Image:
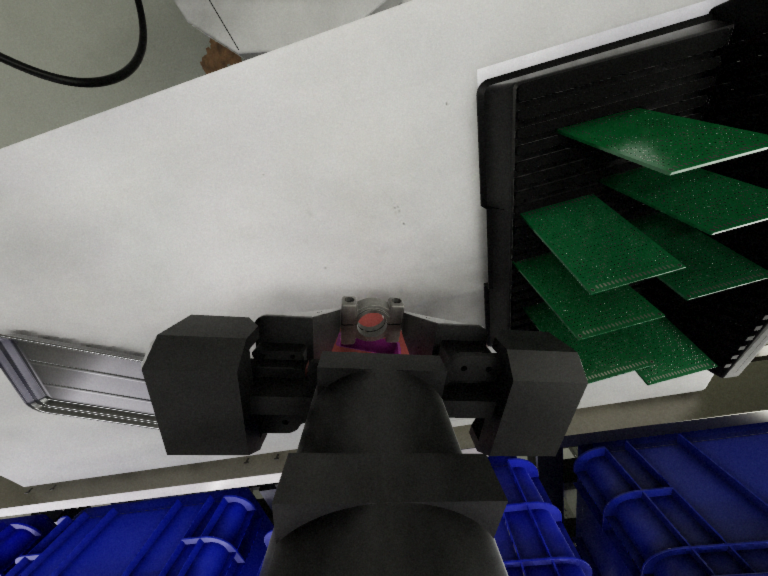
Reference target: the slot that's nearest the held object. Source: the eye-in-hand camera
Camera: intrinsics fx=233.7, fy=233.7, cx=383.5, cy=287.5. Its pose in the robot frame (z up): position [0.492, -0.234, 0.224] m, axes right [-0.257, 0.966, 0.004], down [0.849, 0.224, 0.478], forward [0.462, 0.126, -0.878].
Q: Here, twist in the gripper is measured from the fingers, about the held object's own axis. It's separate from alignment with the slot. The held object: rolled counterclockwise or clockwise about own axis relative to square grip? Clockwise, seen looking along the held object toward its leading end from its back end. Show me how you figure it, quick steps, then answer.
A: Across its leading end, its midline runs from (340, 340) to (396, 338)
Square in the fingers, that would run from (341, 337) to (397, 340)
So it's rolled about 7° counterclockwise
Answer: Counterclockwise
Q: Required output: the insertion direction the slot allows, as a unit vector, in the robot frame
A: [1.00, 0.00, 0.00]
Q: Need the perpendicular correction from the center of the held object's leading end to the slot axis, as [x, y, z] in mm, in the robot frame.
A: [0.0, 2.3, -5.6]
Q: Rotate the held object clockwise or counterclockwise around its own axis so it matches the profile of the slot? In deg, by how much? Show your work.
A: Across its leading end, its midline runs from (340, 340) to (396, 338)
Matched to the slot, that would run from (341, 337) to (397, 341)
So it's rolled about 8° counterclockwise
Answer: 8° clockwise
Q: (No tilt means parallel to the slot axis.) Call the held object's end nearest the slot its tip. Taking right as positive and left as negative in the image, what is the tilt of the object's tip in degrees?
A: 9°
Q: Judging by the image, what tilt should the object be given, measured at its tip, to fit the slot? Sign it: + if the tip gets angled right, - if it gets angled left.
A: -9°
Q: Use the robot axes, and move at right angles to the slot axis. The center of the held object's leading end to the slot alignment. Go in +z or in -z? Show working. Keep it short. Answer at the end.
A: Move right ≈ 1.4 mm, along [0.00, 0.99, 0.15]
Move away from the camera ≈ 5.9 mm, along [0.00, 0.15, -0.99]
z: 1.4 × 0.15 + 5.9 × -0.99 = -5.6 mm
Answer: -z
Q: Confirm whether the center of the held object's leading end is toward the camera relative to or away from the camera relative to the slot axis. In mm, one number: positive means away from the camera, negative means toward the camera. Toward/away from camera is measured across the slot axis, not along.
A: -5.9
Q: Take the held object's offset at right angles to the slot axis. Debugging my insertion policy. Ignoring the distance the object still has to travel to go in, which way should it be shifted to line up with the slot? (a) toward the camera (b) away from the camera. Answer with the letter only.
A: b
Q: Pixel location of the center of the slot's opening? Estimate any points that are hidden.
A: (369, 343)
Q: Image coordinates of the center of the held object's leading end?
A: (369, 339)
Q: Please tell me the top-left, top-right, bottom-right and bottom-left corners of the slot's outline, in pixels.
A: (341, 331), (397, 341), (398, 356), (338, 345)
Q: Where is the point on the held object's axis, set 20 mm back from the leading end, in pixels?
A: (371, 320)
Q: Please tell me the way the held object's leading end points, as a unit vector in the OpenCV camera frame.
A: [-0.10, 0.88, 0.46]
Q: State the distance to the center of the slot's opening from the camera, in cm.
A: 21.4 cm
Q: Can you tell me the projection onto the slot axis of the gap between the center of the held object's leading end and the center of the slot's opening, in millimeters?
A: 9.6
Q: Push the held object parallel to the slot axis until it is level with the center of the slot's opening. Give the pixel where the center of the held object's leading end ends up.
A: (366, 347)
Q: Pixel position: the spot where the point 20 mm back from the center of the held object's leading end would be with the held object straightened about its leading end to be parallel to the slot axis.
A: (375, 320)
